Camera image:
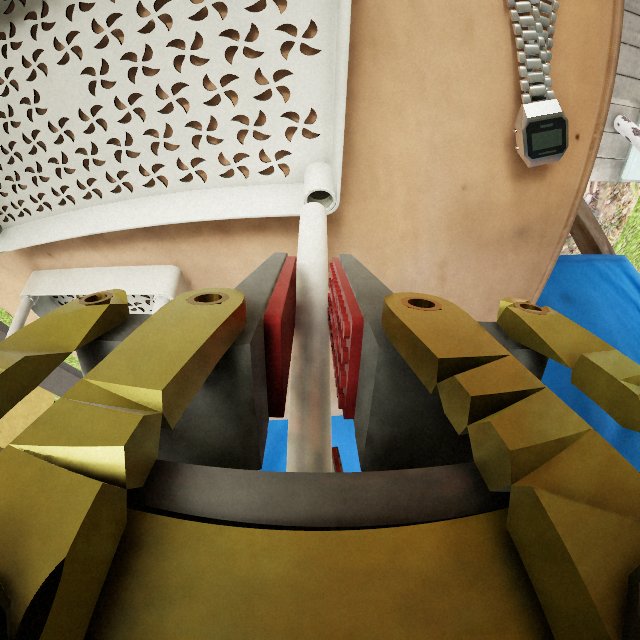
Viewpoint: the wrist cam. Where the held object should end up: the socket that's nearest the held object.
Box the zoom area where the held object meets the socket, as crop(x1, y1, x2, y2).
crop(250, 170, 360, 280)
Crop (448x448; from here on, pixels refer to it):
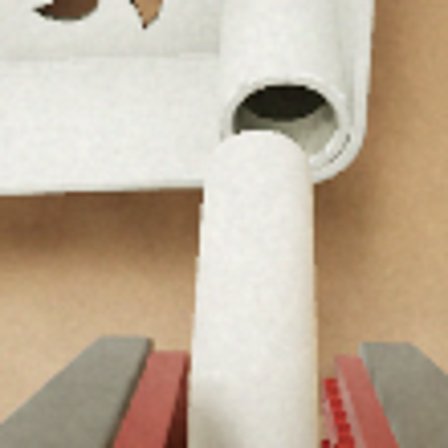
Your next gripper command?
Tilt the held object's tail end 5 degrees farther from the camera, pivoting on its leading end. Shift the held object 3 mm right. Then guide it straight in.
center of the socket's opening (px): (285, 126)
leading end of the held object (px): (258, 172)
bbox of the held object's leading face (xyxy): [205, 129, 311, 214]
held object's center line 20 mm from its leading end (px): (256, 281)
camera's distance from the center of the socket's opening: 16.1 cm
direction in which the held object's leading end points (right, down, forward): [0.00, -0.81, 0.59]
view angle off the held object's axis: 35 degrees
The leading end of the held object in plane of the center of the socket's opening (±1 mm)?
no
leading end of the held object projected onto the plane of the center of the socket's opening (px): (258, 128)
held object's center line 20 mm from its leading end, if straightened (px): (259, 293)
